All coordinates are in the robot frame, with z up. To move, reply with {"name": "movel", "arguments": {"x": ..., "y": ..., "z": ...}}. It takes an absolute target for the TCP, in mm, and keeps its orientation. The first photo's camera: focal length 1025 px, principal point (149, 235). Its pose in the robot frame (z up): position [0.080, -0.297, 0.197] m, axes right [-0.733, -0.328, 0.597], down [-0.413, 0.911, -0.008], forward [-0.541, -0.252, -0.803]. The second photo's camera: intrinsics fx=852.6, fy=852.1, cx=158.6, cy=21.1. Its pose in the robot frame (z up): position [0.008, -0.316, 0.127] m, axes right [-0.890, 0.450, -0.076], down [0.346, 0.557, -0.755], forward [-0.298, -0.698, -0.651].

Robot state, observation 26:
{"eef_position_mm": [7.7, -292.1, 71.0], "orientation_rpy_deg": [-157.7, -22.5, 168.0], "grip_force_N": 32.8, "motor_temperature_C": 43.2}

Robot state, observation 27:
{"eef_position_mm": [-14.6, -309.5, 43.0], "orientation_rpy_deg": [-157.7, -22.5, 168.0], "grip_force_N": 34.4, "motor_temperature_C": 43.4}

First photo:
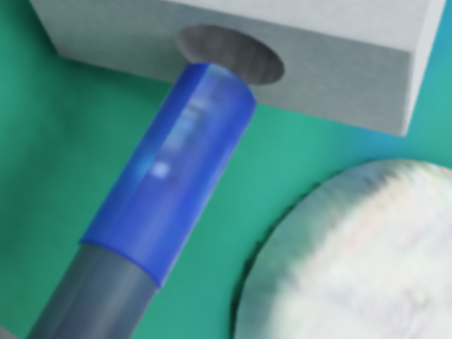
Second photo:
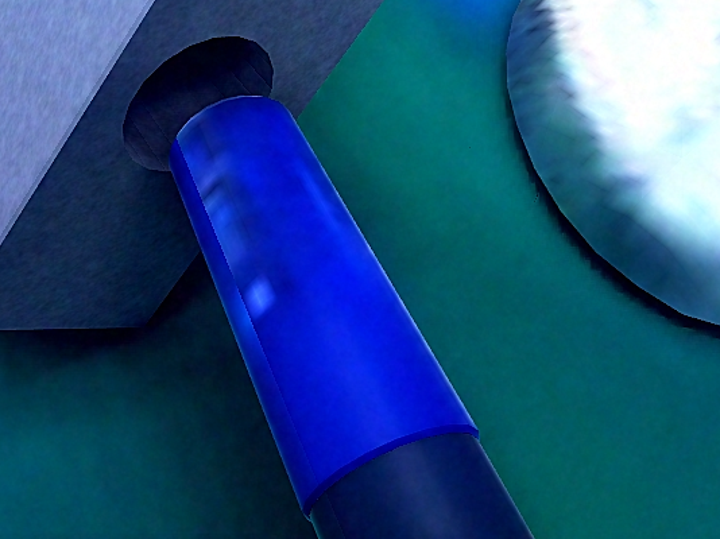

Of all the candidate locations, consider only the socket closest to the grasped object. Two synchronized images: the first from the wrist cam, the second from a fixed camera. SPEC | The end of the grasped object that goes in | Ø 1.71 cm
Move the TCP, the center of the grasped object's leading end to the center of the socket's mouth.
{"name": "movel", "arguments": {"x": -14.2, "y": -316.1, "z": 42.8}}
